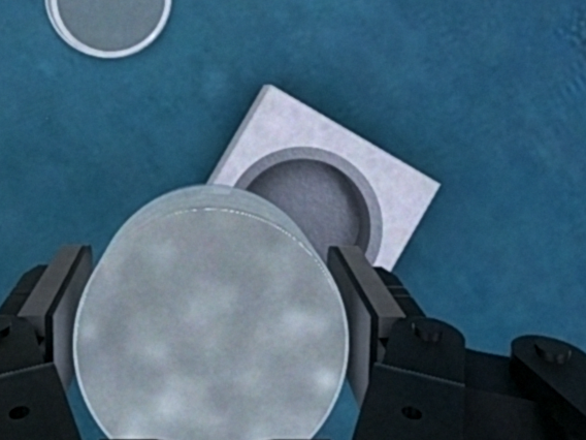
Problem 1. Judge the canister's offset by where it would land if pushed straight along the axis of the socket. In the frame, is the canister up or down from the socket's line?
It's up from the line in the frame.

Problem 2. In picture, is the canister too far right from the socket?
No

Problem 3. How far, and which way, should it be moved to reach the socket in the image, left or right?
39 mm right

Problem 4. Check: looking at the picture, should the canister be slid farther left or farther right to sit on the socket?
Farther right
